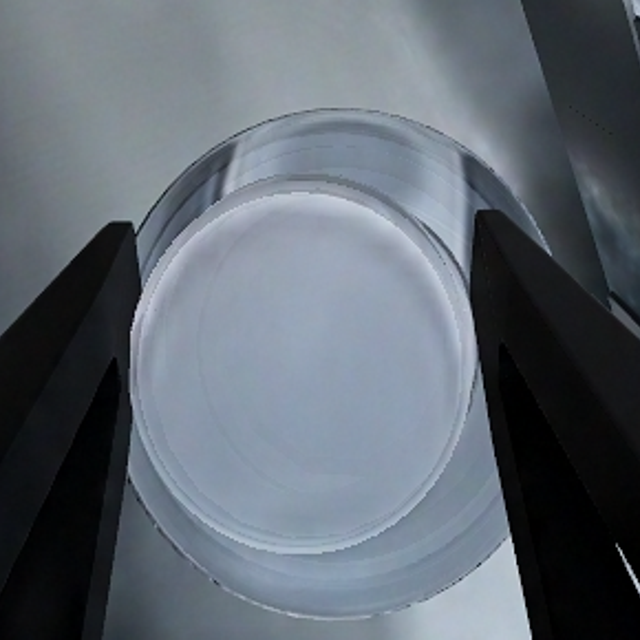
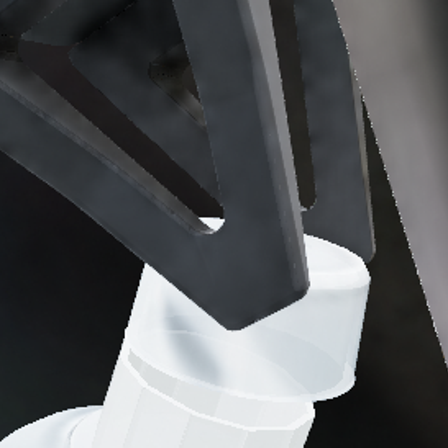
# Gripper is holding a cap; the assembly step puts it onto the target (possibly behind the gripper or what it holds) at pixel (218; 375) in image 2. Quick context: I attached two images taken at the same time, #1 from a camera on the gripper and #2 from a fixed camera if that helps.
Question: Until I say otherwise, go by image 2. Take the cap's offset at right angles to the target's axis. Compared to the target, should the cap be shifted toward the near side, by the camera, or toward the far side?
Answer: Toward the near side, 5.0 mm.
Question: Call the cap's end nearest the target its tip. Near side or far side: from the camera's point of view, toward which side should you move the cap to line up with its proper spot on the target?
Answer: Near side
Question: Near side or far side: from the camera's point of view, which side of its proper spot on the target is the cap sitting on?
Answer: Far side
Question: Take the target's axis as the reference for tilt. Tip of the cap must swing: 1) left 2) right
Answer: 1
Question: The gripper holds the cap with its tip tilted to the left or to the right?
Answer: The tip is tilted to the right.
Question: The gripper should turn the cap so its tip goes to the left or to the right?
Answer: So the tip goes to the left.
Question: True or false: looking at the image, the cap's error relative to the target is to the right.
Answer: True
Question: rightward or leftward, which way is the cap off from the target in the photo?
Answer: rightward
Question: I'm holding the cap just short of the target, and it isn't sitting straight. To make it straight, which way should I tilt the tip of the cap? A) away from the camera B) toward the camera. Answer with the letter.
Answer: A
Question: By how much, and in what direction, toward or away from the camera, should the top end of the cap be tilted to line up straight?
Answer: 2° toward the camera
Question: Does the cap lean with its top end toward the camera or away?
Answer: away
